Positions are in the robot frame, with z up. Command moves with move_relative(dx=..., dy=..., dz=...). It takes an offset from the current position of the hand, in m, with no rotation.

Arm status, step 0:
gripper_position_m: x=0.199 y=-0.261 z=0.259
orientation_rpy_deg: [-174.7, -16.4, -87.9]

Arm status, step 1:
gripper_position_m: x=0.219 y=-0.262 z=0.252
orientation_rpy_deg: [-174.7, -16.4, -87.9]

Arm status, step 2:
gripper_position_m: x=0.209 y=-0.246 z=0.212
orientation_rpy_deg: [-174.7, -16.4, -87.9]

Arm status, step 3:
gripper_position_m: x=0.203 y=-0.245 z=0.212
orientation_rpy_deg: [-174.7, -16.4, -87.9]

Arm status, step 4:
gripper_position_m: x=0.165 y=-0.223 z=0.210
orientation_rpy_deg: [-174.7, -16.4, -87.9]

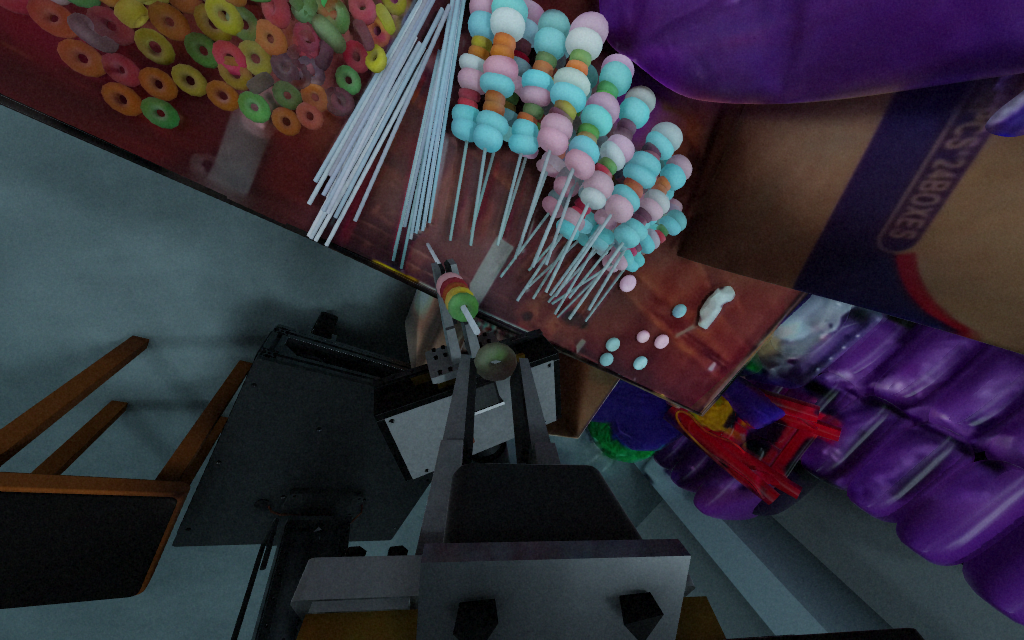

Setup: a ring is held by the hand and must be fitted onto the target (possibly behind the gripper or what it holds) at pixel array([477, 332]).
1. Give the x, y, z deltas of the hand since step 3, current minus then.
x=-0.038 y=0.022 z=-0.002
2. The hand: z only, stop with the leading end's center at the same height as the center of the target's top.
move_relative(dx=0.000, dy=0.000, dz=-0.022)
